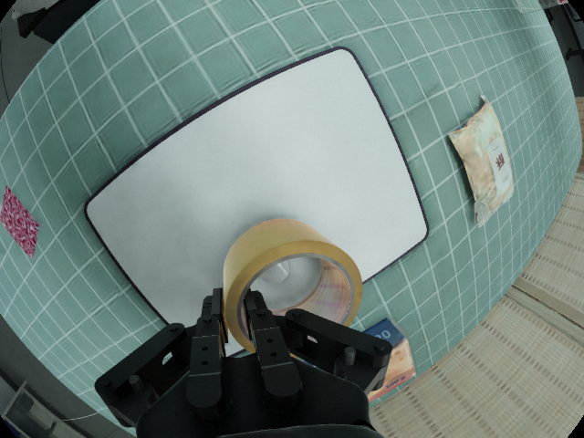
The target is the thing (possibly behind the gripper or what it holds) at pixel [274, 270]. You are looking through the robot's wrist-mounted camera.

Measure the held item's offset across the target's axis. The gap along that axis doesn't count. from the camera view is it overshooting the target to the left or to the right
to the right
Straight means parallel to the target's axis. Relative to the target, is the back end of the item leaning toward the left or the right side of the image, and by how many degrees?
Toward the right side, 5 degrees
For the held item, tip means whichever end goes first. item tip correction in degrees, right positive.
5
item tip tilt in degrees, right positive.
-5
